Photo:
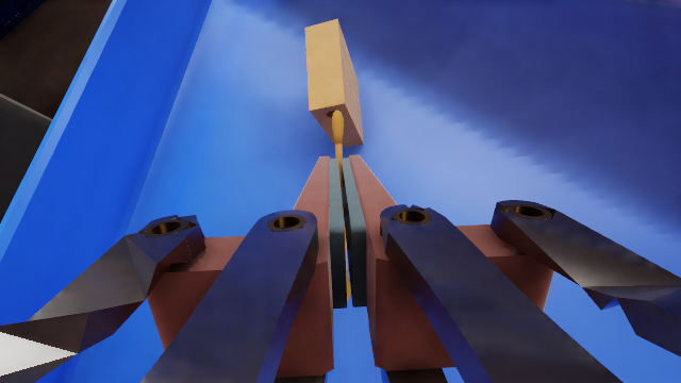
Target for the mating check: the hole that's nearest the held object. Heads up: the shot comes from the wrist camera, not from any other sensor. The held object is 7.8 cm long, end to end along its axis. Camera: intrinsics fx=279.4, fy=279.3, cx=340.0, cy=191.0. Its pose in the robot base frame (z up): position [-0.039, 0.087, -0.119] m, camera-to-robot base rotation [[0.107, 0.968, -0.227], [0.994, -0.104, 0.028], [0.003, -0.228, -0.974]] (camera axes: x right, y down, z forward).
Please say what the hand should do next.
Tilt the held object's tail end 15 degrees nearer to the camera, pivoting on its leading end. Move the held object 1.7 mm to the left and 8.6 mm further from the camera. Then guide it straight in.
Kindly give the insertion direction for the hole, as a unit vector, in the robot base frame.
[-1.00, 0.04, 0.00]
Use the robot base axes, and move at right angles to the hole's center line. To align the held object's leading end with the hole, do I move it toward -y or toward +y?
-y
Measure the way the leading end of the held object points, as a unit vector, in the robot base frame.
[-0.96, 0.06, 0.27]
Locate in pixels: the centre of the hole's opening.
[333, 114]
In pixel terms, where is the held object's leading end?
[337, 110]
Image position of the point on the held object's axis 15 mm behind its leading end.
[338, 148]
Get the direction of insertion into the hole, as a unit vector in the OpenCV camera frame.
[-0.07, -0.97, 0.23]
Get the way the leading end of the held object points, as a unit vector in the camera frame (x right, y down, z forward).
[-0.04, -1.00, -0.04]
